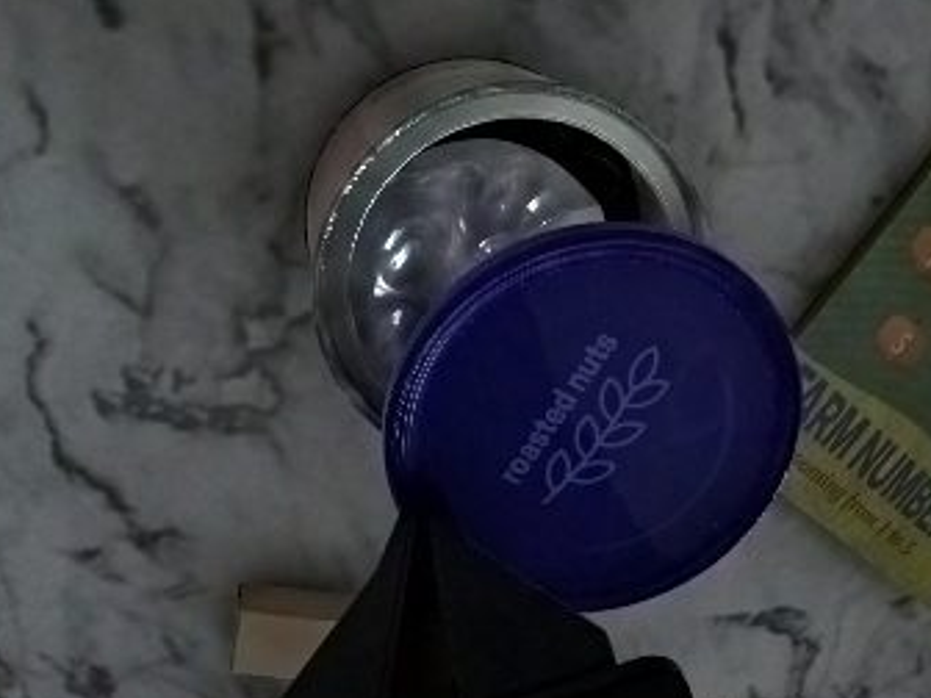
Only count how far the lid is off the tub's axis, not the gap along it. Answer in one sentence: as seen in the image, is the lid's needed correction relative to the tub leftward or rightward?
Its needed correction is leftward.
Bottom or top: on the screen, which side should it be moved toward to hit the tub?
top
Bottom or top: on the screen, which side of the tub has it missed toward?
bottom
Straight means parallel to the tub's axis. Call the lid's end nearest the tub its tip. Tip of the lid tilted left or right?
Right
